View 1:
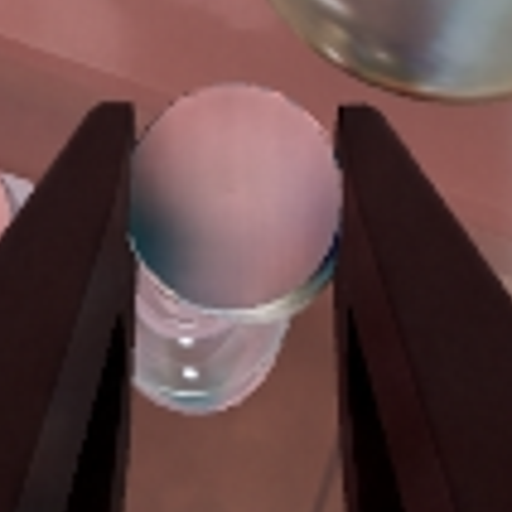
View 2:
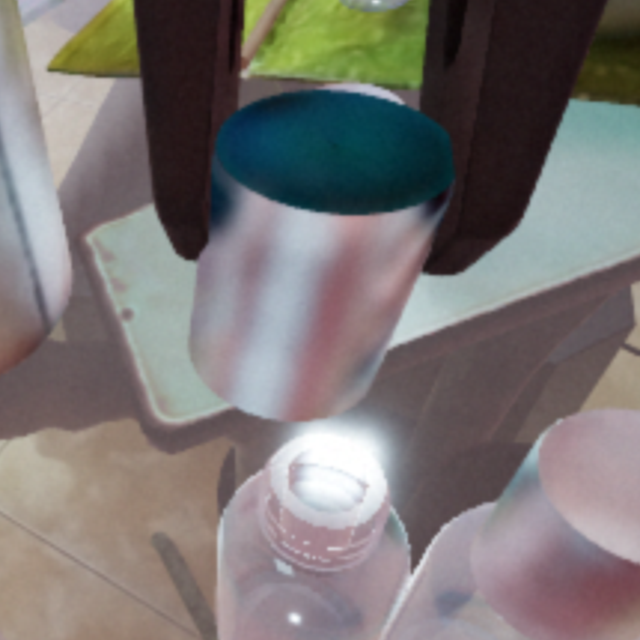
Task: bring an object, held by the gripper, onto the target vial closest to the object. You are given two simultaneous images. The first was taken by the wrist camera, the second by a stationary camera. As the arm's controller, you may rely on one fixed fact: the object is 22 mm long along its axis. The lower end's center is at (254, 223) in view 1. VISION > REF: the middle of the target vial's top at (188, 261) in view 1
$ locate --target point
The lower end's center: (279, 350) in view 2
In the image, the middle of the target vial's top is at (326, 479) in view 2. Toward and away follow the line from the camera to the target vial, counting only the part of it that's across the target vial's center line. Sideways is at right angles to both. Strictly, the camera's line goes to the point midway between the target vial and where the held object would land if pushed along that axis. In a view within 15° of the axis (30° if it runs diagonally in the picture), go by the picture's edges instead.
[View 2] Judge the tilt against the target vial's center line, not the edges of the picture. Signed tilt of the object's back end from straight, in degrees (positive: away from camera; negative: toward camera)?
+5°
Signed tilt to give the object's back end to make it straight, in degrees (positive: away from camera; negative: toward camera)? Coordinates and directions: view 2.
-5°
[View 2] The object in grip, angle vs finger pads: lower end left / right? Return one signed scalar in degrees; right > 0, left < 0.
-5
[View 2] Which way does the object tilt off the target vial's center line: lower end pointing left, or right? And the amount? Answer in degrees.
left, 5°
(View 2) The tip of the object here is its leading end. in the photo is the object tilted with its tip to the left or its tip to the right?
left
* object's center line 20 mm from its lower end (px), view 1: (234, 197)
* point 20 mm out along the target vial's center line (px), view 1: (182, 227)
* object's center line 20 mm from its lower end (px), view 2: (327, 166)
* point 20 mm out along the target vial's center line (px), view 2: (351, 371)
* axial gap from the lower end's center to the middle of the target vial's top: 22.1 mm
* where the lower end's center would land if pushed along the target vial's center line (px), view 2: (266, 470)
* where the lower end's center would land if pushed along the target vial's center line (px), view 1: (250, 261)
